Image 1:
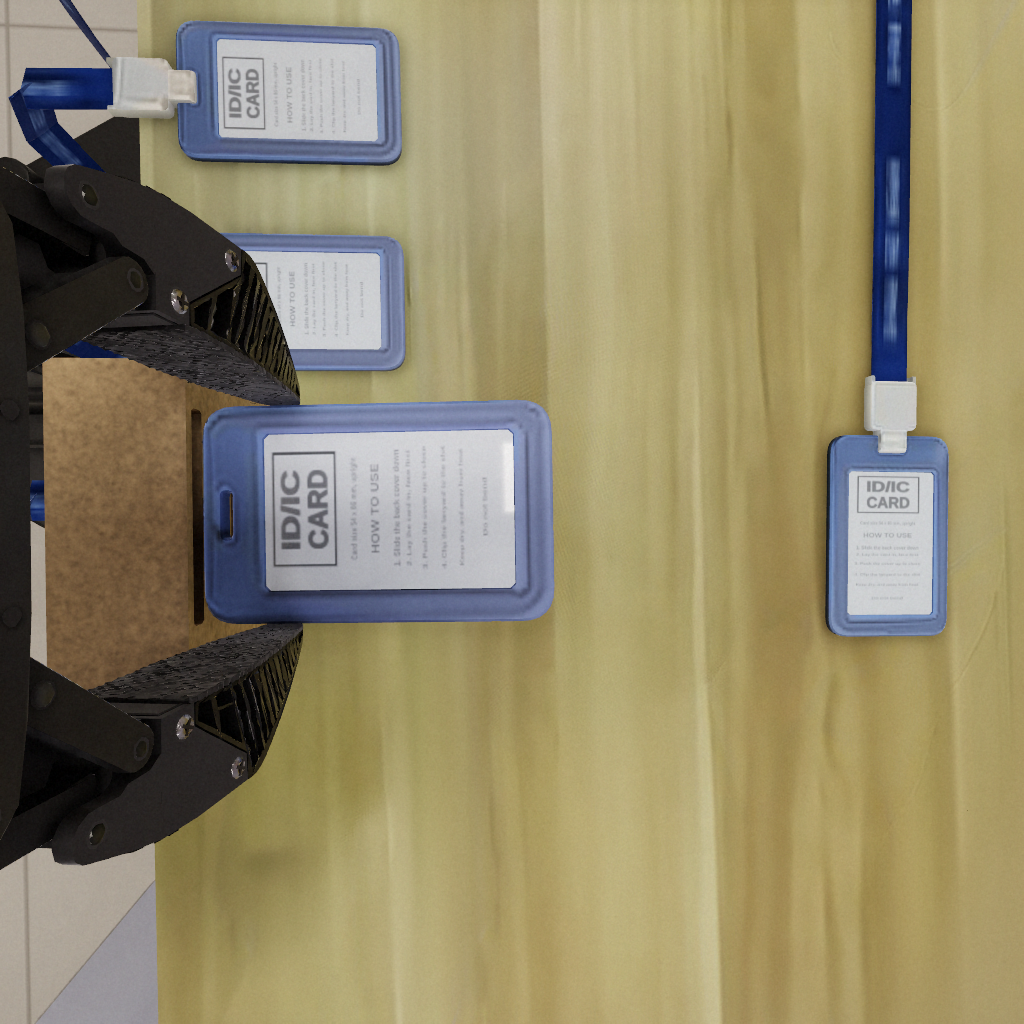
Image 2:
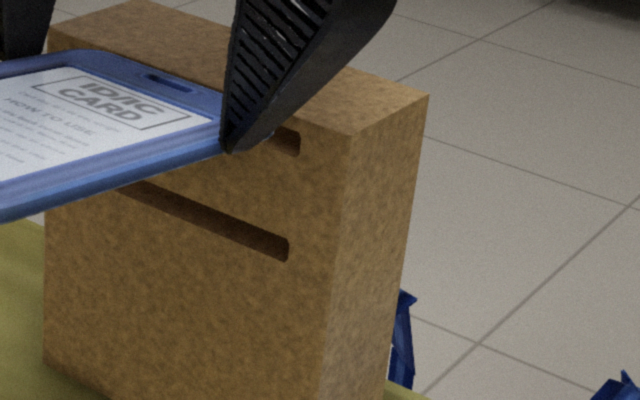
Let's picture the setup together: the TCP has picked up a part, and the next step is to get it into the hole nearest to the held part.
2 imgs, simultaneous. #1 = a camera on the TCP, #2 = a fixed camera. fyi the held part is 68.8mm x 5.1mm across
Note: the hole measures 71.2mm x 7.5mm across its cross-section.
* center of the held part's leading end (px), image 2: (184,87)
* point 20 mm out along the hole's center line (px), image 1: (260,516)
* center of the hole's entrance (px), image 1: (197,517)
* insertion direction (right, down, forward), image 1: [-1.00, 0.01, -0.08]
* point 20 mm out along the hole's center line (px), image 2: (148,127)
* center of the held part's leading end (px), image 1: (206,515)
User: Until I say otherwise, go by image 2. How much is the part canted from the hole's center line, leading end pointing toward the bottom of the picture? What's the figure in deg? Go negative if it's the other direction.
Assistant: 5
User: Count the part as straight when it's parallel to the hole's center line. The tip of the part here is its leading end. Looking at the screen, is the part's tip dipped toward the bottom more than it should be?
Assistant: Yes
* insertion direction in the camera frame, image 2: [0.54, -0.32, 0.77]
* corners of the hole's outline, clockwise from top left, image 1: (191,407), (201,411), (204,622), (194,626)
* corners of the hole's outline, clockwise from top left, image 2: (98,59), (301,133), (298,159), (97,83)
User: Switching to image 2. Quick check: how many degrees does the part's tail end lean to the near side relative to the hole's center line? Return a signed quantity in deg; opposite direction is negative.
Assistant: 4
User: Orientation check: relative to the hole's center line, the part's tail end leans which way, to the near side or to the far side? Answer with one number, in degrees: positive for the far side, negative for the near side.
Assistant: -4
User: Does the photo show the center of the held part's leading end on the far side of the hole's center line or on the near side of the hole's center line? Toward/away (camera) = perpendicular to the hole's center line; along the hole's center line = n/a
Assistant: near side
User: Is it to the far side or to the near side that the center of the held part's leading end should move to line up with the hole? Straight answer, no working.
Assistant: far side
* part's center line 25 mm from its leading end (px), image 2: (125,102)
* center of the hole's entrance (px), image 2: (194,107)
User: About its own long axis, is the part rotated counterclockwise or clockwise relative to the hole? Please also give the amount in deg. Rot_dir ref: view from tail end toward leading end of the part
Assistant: 0 deg
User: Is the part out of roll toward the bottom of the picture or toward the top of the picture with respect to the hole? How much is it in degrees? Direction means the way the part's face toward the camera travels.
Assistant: 0 deg
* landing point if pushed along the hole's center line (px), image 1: (187,515)
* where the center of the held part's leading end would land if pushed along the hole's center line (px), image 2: (197,82)
